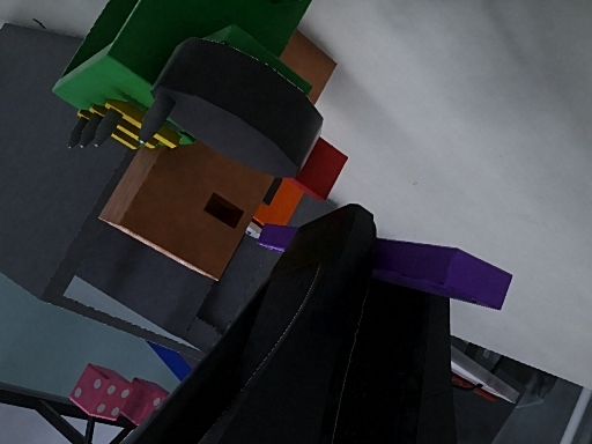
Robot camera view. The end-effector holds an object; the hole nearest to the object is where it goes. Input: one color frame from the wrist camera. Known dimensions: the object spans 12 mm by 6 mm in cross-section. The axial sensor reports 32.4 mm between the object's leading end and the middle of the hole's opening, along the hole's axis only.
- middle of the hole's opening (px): (224, 210)
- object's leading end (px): (279, 241)
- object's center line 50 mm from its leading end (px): (367, 258)
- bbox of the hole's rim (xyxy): [203, 191, 244, 229]
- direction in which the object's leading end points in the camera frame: [-0.39, -0.04, 0.92]
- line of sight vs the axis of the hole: 23°
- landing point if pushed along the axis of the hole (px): (232, 229)
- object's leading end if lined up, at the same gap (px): (270, 219)
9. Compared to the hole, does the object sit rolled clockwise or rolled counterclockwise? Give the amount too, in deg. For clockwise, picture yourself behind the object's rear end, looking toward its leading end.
counterclockwise, 7°
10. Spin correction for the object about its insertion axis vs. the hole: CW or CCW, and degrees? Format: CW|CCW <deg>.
CW 7
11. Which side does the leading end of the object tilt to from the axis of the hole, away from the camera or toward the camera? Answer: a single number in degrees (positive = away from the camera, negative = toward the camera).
7
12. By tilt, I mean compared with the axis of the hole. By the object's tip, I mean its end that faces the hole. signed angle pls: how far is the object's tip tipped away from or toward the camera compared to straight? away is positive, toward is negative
+7°
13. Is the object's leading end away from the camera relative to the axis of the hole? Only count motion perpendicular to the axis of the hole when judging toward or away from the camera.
yes
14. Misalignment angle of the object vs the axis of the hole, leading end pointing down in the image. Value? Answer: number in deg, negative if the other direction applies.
1
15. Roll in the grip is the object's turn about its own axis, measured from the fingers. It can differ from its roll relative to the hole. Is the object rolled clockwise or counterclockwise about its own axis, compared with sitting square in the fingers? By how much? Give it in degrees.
counterclockwise, 8°
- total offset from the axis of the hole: 7 mm
